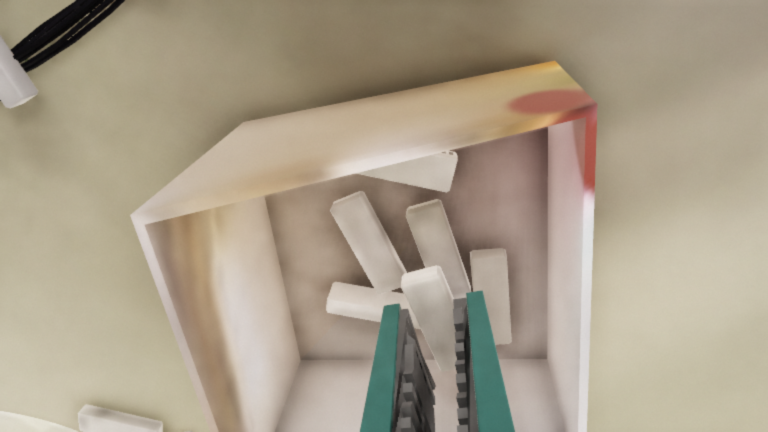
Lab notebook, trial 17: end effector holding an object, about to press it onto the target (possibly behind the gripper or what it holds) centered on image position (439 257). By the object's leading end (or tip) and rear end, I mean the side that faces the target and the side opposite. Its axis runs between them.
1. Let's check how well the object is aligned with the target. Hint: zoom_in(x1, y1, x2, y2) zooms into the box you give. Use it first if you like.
zoom_in(310, 130, 560, 380)
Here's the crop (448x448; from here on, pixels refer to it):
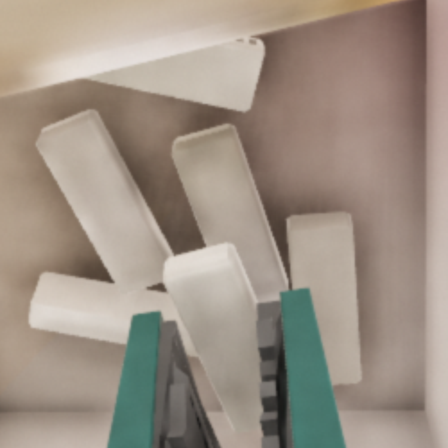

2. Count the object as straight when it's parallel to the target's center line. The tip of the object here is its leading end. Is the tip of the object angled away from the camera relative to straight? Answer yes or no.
no

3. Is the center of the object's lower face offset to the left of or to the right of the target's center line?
right

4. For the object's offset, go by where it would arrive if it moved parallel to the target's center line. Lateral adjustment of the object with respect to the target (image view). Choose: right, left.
Left

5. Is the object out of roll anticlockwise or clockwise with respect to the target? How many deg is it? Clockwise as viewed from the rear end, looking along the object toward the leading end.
anticlockwise, 1°

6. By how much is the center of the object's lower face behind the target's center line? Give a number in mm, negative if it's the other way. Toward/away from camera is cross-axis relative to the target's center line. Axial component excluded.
7.1

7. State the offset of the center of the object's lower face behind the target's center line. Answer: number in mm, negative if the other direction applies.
7.1
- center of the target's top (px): (231, 228)
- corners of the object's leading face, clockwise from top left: (163, 256), (232, 238), (298, 396), (235, 409)
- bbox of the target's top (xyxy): [168, 134, 291, 314]
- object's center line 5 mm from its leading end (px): (233, 352)
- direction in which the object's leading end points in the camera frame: [0.09, -0.52, 0.85]
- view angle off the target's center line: 31°
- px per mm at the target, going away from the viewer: 5.3
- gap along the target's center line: 17.4 mm
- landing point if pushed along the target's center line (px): (235, 265)
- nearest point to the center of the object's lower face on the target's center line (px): (230, 289)
